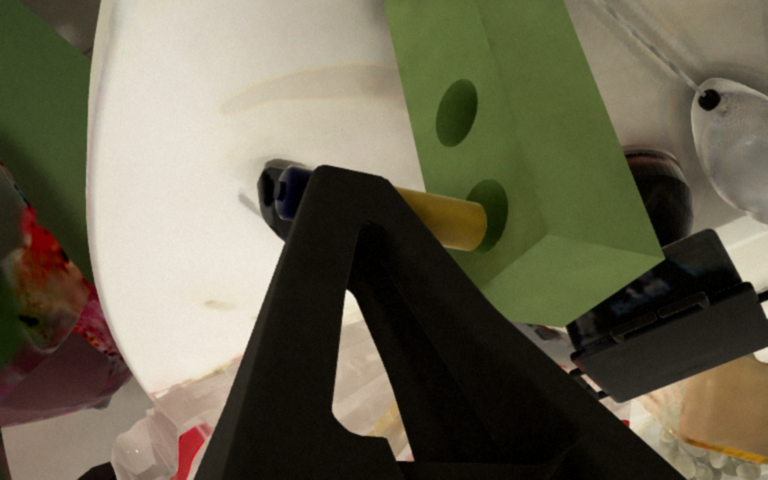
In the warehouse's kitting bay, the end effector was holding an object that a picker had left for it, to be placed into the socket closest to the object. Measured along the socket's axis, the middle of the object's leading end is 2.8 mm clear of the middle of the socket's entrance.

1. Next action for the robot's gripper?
Swing the object's tail end 4° nearer to the camera, pivoting on its leading end. Shift the object 3 mm toward the top of the picture. Then guide it straight in.
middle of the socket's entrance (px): (483, 216)
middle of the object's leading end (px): (475, 227)
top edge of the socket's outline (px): (491, 178)
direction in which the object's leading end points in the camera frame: [0.89, 0.15, 0.43]
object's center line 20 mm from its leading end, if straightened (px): (390, 210)
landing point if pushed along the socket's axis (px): (486, 229)
